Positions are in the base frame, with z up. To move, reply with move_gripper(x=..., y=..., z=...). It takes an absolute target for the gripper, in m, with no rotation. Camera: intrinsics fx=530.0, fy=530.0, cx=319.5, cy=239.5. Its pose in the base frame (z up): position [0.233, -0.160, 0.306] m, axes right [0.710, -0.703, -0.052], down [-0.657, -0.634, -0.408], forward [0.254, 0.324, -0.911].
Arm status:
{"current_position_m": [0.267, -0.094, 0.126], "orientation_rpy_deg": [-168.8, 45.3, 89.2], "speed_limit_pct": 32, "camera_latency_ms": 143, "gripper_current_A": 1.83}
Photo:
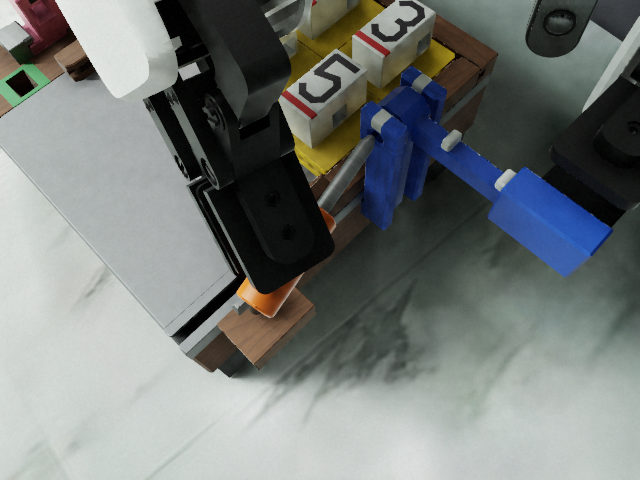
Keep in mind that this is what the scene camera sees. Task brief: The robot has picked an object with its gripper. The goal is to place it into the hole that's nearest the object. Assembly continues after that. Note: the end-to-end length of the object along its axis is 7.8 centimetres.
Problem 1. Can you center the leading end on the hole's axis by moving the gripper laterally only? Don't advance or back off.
move_gripper(x=0.267, y=-0.094, z=0.123)
